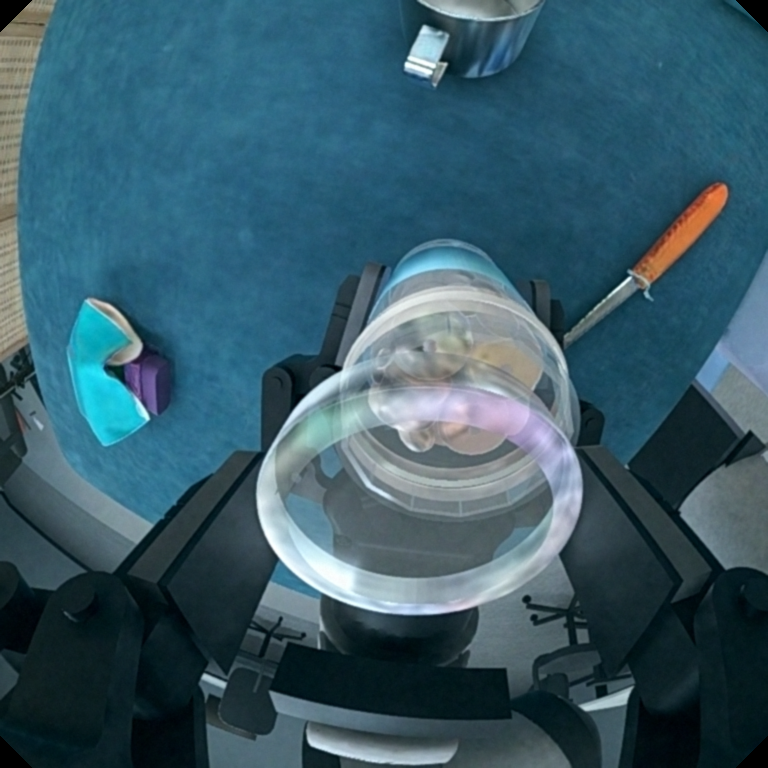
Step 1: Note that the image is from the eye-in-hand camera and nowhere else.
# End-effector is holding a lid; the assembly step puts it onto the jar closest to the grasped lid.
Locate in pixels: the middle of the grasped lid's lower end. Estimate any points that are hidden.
(420,493)
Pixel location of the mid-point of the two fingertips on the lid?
(420,504)
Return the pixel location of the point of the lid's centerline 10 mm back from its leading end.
(421,533)
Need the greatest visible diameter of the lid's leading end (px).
288
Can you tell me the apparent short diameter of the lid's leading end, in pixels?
225
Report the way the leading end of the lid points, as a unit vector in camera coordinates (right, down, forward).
[0.06, -0.41, 0.91]
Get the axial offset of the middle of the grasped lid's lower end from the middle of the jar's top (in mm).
11.2
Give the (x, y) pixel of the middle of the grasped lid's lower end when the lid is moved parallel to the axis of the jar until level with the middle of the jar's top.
(423,454)
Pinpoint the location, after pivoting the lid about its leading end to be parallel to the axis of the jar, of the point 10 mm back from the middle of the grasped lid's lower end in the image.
(415,537)
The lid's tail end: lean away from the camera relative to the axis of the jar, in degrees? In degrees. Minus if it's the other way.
-7
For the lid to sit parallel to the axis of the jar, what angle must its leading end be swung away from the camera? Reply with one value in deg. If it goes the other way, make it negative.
-7
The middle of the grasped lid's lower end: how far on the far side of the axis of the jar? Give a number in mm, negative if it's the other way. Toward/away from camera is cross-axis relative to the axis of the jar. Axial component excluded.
+3.2
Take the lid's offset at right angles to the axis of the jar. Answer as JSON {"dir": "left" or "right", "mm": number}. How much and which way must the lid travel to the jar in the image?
{"dir": "right", "mm": 7.7}
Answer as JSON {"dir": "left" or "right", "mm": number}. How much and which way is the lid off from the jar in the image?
{"dir": "left", "mm": 7.7}
